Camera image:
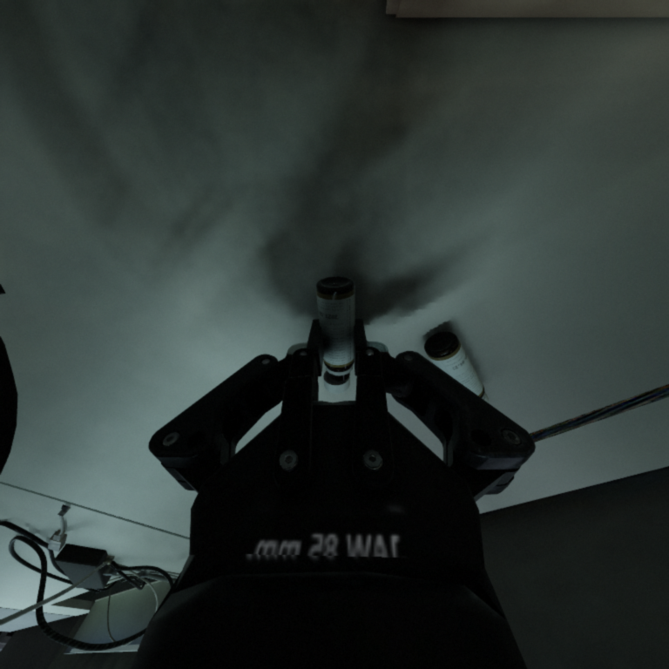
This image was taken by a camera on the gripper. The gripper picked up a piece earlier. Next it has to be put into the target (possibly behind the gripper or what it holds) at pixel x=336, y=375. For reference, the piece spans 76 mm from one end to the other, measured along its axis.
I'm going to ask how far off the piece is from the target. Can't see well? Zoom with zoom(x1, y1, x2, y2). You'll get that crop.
zoom(290, 290, 410, 410)
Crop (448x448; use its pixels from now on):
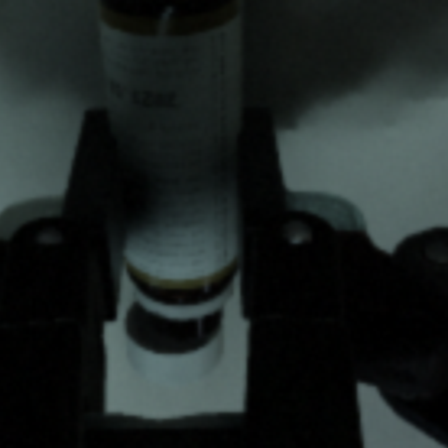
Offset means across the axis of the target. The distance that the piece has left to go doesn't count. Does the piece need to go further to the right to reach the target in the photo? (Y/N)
N
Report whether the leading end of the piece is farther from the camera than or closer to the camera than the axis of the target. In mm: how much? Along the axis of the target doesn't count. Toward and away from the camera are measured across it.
1.9 mm closer
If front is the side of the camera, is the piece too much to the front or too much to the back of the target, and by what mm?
Too much to the front, 1.9 mm.
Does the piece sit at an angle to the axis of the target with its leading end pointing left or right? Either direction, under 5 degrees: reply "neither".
neither
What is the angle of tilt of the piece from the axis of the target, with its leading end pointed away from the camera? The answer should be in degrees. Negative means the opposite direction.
1
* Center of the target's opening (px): (173, 319)
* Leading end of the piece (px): (185, 313)
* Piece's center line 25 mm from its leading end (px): (180, 220)
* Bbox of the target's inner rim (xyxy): [132, 292, 213, 348]
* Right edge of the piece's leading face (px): (223, 311)
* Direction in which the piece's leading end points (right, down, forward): [0.05, 0.83, 0.55]
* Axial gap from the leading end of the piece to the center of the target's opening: 3.4 mm
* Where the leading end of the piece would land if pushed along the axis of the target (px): (185, 324)
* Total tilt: 1 degree
